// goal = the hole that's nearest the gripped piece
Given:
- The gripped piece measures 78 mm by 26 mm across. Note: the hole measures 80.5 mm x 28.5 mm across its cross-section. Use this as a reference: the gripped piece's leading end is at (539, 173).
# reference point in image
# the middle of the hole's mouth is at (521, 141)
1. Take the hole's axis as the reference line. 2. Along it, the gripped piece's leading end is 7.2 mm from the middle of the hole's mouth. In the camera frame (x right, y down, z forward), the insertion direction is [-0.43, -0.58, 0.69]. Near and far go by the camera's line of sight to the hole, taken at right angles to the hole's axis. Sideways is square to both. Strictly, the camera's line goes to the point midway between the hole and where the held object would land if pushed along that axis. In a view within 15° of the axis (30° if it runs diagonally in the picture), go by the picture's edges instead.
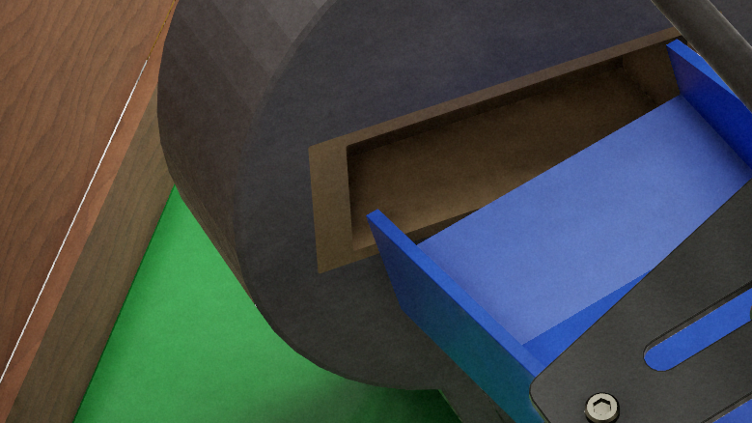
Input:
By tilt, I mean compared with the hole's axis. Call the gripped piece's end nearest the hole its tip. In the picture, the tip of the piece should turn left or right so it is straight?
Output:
right
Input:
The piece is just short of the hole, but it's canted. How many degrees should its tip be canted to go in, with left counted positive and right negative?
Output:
-6°
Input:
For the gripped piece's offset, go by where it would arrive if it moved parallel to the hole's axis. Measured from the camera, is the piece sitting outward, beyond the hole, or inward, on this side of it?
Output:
Outward
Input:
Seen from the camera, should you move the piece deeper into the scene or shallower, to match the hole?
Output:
Shallower
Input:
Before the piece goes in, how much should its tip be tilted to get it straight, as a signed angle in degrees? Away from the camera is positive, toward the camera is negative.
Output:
-7°
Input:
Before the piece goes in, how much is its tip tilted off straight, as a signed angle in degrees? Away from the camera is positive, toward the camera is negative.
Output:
+7°
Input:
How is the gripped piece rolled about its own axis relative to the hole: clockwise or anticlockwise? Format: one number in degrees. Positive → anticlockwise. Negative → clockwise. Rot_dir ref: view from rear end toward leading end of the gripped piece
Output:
11
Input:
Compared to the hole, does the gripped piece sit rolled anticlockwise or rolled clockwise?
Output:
Anticlockwise
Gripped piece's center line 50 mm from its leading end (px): (658, 276)
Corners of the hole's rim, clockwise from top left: (345, 146), (687, 32), (686, 137), (353, 251)
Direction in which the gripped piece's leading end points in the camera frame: [-0.45, -0.44, 0.77]
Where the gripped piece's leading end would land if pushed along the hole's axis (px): (523, 155)
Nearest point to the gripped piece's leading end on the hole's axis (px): (536, 160)
